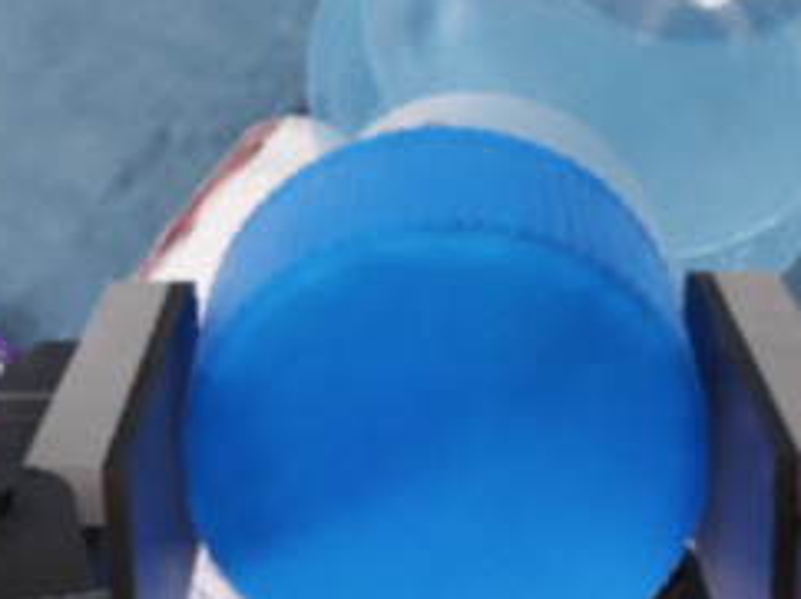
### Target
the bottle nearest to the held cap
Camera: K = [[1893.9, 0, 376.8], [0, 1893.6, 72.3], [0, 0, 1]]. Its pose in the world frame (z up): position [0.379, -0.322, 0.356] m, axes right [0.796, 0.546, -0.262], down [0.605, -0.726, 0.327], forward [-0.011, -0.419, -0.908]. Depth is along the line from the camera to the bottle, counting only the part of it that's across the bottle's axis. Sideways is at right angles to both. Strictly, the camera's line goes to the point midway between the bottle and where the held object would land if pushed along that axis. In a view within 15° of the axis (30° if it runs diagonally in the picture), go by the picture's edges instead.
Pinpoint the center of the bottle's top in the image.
x=486, y=260
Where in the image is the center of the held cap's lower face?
x=440, y=346
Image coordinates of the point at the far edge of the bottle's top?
x=417, y=397
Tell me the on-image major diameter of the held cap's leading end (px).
478 px
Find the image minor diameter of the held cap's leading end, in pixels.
426 px
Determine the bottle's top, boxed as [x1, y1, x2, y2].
[317, 93, 666, 419]
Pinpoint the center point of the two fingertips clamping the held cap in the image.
x=442, y=415
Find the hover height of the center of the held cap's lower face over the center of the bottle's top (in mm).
19.0 mm
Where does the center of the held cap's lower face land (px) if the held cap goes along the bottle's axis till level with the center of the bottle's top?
x=487, y=254
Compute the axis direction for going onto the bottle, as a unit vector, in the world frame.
[0.00, 0.00, -1.00]
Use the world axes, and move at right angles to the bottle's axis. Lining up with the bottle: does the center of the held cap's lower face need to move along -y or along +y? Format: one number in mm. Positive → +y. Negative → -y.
-0.5
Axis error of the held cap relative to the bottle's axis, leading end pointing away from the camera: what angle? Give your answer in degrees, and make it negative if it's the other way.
6
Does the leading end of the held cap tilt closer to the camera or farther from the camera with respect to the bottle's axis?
farther
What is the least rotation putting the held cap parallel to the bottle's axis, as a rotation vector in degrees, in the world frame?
[9, -11, 0]
